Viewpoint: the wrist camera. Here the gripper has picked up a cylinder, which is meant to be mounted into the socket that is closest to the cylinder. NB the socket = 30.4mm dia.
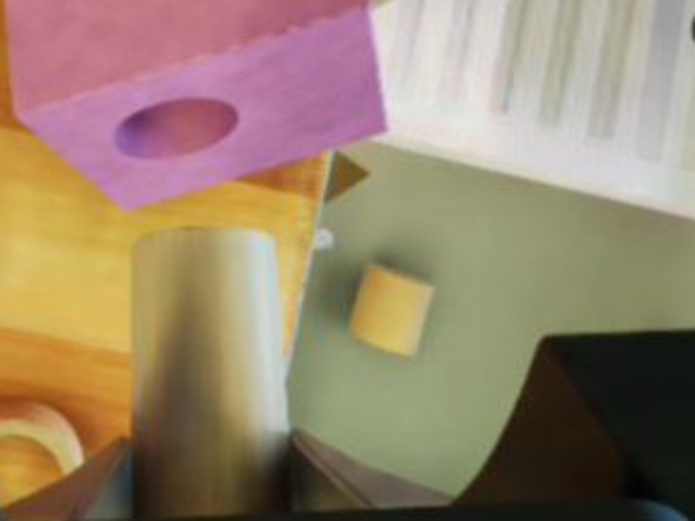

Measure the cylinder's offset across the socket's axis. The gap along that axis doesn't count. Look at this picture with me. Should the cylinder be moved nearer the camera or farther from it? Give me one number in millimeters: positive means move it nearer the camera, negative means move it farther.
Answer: -11.9 mm

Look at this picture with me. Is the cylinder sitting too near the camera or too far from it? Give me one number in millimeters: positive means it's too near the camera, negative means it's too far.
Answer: +11.9 mm

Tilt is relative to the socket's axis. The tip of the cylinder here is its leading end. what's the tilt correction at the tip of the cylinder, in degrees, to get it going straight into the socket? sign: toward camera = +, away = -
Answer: -6°

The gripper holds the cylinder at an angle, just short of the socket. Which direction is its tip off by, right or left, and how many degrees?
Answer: Right, 10 degrees

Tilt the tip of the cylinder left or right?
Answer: Left
